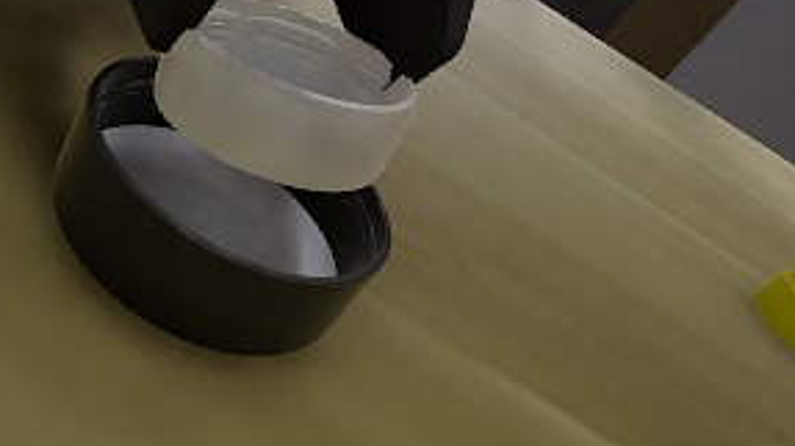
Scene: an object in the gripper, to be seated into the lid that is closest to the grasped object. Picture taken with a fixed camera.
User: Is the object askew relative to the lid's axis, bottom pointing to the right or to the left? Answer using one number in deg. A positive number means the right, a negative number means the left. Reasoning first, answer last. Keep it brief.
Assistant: Bottom at (268, 126)
10 mm back along its center line: (297, 53)
If it were straight, that would be at (309, 60)
The difference has a component of 13.8 px to the left
At about 8.5 px/mm, that's 13.8 / 8.5 = 1.6 mm
Its top leans asin(1.6 / 10) = 9° that way, so its bottom points to the right
Answer: +9
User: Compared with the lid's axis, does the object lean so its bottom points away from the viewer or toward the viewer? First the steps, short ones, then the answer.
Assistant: Bottom at (268, 126)
10 mm back along its center line: (297, 53)
If it were straight, that would be at (309, 60)
The difference has a component of 1.2 px away from the viewer
At about 2.92 px/mm, that's 1.2 / 2.92 = 0.4 mm
Its top leans asin(0.4 / 10) = 2° that way, so its bottom points toward the viewer
Answer: toward
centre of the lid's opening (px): (249, 156)
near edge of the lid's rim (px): (200, 236)
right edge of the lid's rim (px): (385, 241)
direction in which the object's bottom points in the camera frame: [-0.33, 0.81, 0.49]
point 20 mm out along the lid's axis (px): (331, 24)
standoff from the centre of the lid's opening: 4.9 mm
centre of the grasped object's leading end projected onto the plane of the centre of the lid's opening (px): (250, 155)
